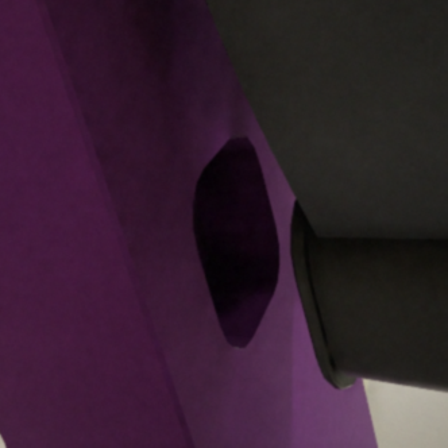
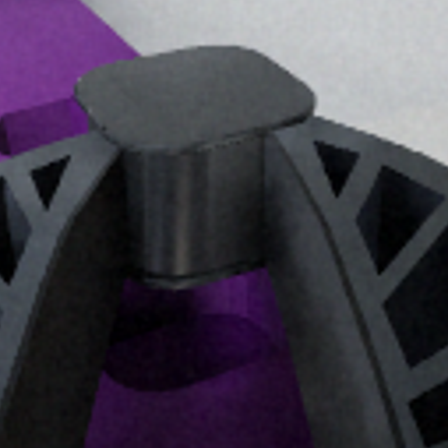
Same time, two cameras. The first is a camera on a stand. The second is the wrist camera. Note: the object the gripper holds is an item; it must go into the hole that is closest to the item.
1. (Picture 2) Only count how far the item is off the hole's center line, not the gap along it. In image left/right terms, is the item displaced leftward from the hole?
No
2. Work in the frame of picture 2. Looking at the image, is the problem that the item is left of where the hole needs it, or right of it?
It's right of it.
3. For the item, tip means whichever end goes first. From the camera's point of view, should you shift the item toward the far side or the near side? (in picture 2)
The near side
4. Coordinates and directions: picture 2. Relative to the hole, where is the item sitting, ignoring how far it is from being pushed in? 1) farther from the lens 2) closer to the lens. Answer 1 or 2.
1
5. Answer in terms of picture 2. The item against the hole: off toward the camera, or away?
away
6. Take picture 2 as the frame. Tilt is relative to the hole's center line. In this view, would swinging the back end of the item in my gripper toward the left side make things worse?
No
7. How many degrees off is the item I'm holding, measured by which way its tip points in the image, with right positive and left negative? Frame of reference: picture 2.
-4°
